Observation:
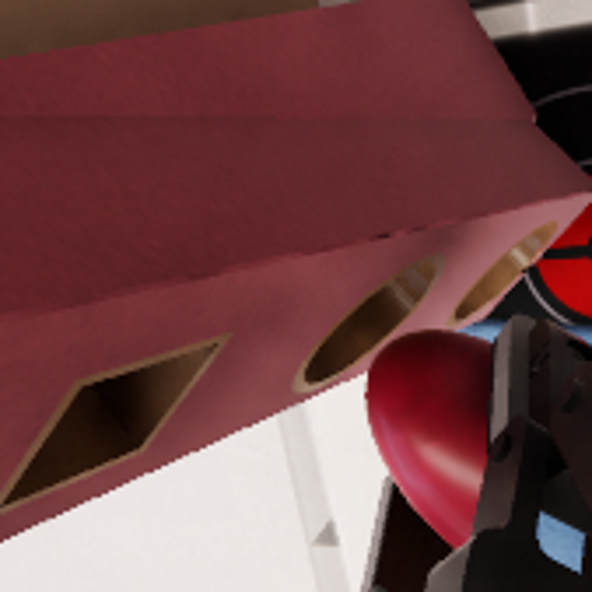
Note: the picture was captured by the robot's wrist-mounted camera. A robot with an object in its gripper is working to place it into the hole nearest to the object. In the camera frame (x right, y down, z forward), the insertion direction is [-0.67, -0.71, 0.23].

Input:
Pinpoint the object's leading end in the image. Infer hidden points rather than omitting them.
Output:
(380, 350)
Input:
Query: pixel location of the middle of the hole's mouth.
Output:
(371, 324)
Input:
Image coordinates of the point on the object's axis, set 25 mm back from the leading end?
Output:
(471, 431)
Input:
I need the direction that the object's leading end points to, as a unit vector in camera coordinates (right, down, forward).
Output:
[-0.75, -0.66, 0.08]
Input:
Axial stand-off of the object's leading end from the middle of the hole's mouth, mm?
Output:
8.2 mm
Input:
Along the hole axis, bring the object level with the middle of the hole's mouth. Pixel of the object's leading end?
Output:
(354, 321)
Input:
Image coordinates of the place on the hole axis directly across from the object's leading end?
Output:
(395, 351)
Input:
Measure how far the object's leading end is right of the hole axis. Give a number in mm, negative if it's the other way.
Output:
-2.3
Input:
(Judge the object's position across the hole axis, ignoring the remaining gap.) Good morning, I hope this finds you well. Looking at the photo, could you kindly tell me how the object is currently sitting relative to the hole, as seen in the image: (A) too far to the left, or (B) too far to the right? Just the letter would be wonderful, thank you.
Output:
A
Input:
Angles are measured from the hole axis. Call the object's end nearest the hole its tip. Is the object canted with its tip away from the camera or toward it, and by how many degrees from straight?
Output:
Tip toward the camera, 7.9°
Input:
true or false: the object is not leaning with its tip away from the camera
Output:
true
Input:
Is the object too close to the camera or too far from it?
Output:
Too close
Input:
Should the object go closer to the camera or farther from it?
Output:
Farther
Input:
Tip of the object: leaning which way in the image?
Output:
Left
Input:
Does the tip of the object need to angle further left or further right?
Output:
Further right
